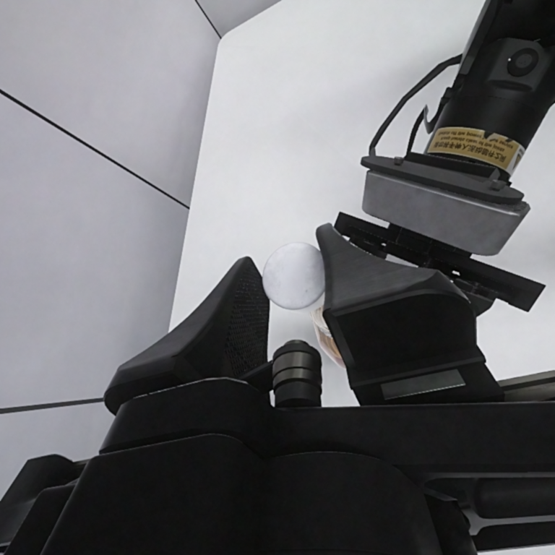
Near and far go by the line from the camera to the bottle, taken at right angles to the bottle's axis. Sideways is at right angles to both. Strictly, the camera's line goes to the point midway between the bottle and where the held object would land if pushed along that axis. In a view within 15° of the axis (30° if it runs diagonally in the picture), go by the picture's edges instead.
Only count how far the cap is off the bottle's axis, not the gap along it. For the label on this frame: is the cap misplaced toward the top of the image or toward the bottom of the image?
Top
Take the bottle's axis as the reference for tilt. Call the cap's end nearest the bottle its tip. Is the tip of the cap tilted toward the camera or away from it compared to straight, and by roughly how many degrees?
Away from the camera, 7°
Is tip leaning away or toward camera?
away
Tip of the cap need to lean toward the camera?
Yes
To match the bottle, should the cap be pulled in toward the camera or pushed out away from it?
Pulled in
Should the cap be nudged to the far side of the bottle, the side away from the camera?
No
